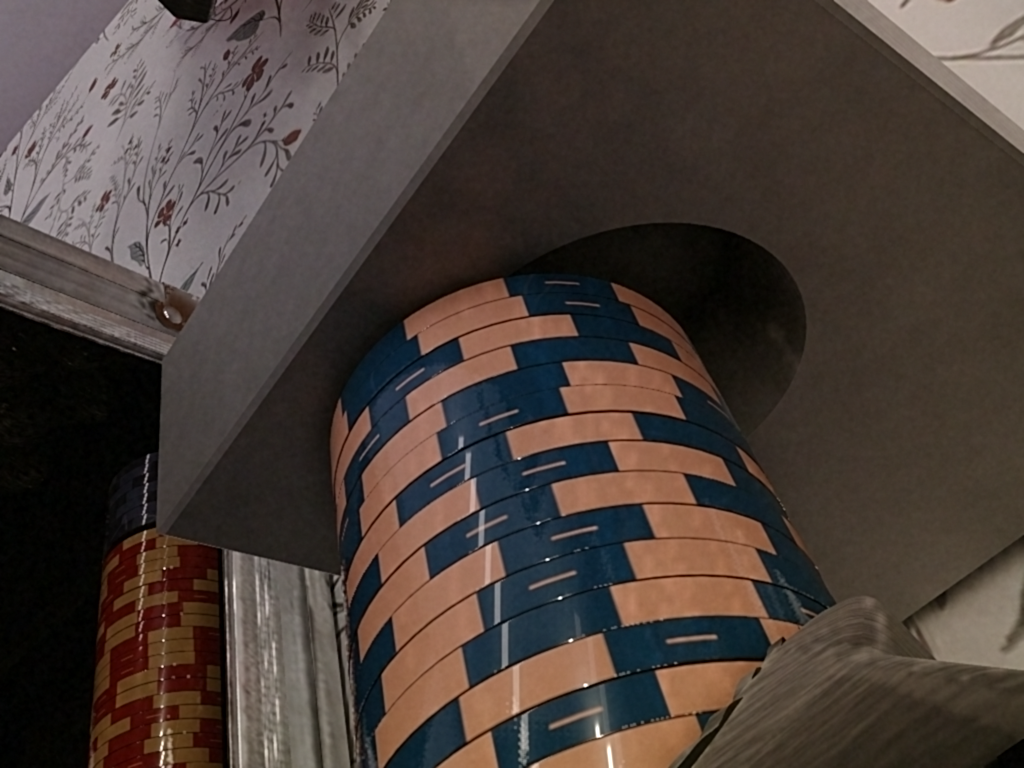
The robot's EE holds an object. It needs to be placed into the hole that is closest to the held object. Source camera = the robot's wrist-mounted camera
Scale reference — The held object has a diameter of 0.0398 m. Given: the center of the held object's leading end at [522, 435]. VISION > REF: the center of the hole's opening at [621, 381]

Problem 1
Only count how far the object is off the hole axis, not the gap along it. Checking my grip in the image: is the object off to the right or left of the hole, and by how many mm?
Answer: Left, 11.7 mm
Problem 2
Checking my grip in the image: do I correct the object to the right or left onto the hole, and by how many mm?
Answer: Right, 11.7 mm
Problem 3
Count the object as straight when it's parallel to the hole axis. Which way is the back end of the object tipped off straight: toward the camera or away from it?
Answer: The back end is tipped toward the camera.
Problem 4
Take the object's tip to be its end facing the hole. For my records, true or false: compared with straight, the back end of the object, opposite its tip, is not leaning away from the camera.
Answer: True
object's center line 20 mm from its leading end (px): [566, 579]
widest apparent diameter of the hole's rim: 391 px
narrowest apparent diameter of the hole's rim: 260 px
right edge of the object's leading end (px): [702, 371]
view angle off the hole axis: 48°
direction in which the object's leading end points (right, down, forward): [-0.19, -0.61, 0.77]
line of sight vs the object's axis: 42°
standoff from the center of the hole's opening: 3.3 mm
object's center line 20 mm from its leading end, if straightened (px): [569, 595]
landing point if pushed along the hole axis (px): [516, 412]
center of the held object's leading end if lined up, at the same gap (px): [630, 403]
